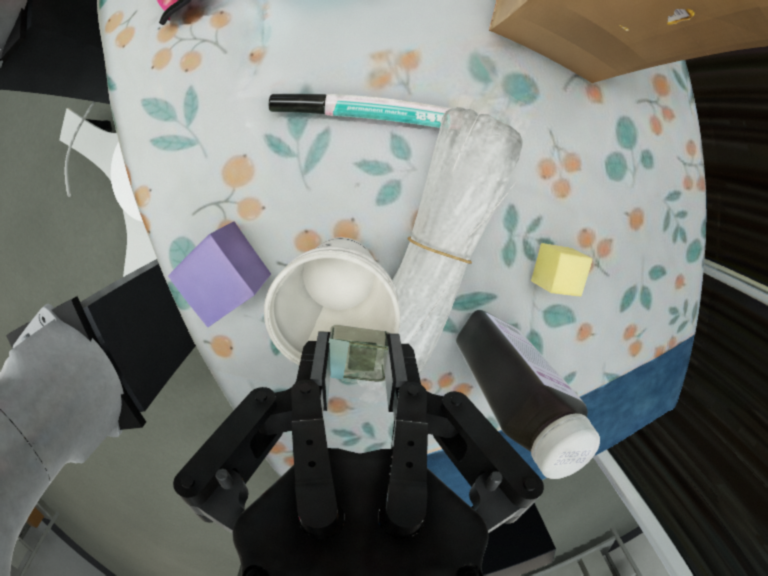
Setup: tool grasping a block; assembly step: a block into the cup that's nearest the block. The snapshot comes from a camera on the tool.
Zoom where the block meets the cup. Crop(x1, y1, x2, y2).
crop(210, 200, 480, 470)
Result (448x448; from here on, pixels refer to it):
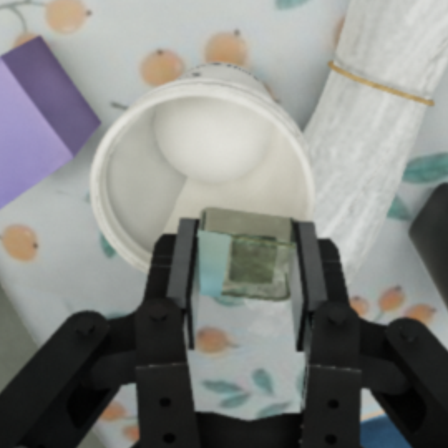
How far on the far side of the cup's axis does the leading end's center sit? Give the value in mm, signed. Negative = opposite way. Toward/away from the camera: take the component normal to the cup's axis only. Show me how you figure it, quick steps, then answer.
Leading end at (246, 241), cup at (201, 199)
Gap along the axis ≈ 4.4 mm
Pushed straight in, it lands at (246, 235)
Its miss has a component of 32.1 px further from the camera
Scale that way ≈ 2.66 px/mm
Offset = 32.1 / 2.66 = 12.1 mm
So: 12.1
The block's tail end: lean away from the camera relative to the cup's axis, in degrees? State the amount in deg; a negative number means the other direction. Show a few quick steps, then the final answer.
If it were straight, the block would be seen about 29° from end-on
It's seen about 39° from end-on
Its tail end leans 39 - 29 = 10° further from the camera, so its leading end points nearer to the camera
So: 10
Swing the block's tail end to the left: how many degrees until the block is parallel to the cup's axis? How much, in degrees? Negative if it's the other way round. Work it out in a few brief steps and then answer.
Leading end at (246, 241)
10 mm back along its center line: (246, 261)
If it were straight, that would be at (247, 257)
The difference has a component of 0.1 px to the left
At about 3.14 px/mm, that's 0.1 / 3.14 = 0.0 mm
Its tail end leans asin(0.0 / 10) = 0° that way
So: 0
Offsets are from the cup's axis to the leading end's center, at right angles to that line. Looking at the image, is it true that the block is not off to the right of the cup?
No
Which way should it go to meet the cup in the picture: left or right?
Left
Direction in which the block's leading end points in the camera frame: [-0.05, -0.49, 0.87]
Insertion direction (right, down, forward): [-0.07, -0.33, 0.94]
